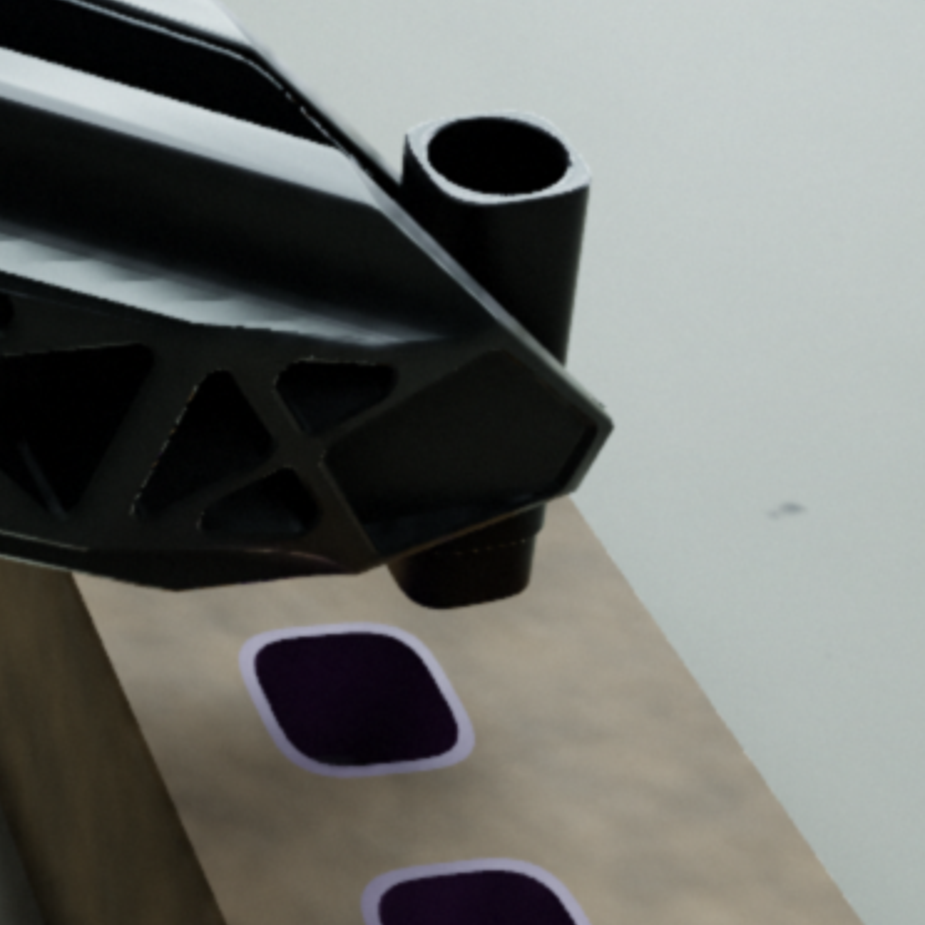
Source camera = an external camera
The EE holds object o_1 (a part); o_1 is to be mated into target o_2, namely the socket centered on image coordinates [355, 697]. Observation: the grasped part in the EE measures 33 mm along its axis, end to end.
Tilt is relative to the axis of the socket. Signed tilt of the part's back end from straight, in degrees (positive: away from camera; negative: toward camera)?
-3.2°
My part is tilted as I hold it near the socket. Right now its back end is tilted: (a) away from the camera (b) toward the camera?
b
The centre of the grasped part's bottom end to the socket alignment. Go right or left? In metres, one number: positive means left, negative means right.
0.004
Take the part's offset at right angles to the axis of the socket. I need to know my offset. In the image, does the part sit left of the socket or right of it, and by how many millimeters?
Right of it, 4 mm
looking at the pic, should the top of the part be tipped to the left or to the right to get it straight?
right
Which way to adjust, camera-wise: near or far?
Near.
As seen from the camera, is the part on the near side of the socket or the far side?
far
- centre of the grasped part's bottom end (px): (451, 564)
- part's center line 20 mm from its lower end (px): (479, 325)
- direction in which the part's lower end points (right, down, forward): [0.00, 0.87, 0.49]
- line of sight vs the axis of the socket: 51.3 deg
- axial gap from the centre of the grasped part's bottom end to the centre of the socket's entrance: 0.008 m
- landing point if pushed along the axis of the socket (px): (428, 652)
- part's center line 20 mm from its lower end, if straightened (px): (515, 323)
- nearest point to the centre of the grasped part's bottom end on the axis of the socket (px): (377, 608)
